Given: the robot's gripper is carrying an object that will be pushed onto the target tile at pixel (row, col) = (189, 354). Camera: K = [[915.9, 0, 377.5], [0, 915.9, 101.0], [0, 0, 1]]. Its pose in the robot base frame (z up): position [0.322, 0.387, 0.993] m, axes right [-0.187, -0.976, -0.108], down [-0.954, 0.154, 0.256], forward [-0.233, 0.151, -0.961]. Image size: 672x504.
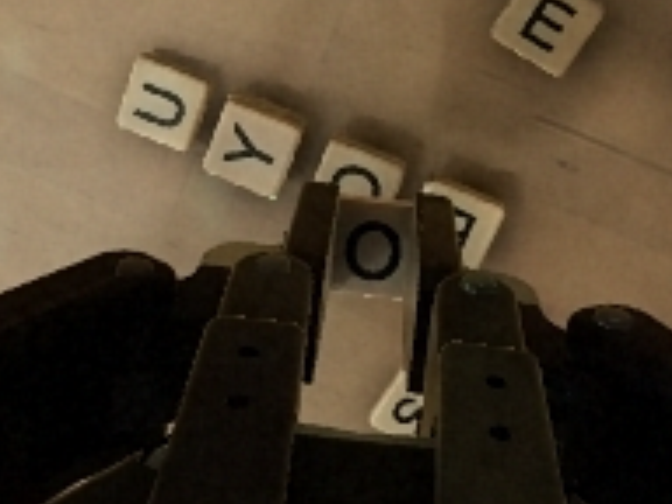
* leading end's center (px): [373, 244]
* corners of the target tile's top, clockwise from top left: [330, 137], [407, 169], [377, 239], [301, 208]
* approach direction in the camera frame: [0.11, -0.26, 0.96]
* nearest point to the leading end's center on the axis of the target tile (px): [333, 243]
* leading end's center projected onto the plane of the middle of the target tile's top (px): [388, 189]
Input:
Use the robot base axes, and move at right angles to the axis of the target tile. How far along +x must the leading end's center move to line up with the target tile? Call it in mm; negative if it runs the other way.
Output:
1.3
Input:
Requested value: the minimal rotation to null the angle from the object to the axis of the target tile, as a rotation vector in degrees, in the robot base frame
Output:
[-5, -8, 0]
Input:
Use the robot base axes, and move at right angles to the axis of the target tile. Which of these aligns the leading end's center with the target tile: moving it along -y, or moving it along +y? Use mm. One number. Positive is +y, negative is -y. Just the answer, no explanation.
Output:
7.9
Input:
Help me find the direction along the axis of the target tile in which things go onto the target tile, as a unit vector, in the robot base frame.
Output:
[0.00, 0.00, -1.00]
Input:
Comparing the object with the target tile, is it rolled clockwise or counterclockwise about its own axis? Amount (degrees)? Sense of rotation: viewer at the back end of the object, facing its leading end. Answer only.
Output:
16° counterclockwise
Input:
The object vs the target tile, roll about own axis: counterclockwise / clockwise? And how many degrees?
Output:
16° counterclockwise
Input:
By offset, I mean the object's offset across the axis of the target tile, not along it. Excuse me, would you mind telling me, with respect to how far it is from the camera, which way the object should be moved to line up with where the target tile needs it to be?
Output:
Farther from the camera
